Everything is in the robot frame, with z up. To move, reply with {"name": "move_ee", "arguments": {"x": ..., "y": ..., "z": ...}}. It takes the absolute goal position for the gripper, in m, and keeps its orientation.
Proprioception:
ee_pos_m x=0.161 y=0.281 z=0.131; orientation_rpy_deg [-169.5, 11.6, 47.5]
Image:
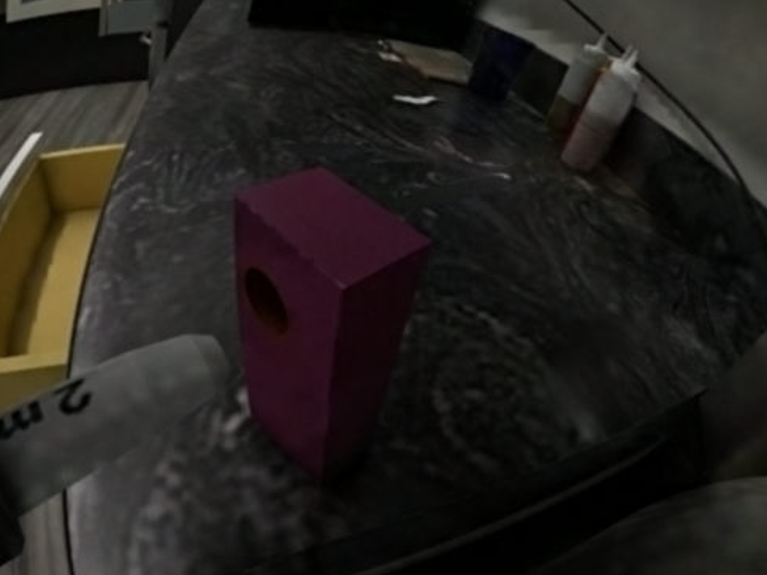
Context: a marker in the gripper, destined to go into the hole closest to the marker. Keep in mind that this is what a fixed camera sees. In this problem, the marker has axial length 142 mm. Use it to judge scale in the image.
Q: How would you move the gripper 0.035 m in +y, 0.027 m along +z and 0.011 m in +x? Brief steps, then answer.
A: Now at x=0.161 y=0.281 z=0.131
Move by x=0.011 y=0.035 z=0.027
x: 0.161 + 0.011 = 0.172
y: 0.281 + 0.035 = 0.316
z: 0.131 + 0.027 = 0.158
So: {"name": "move_ee", "arguments": {"x": 0.172, "y": 0.316, "z": 0.158}}
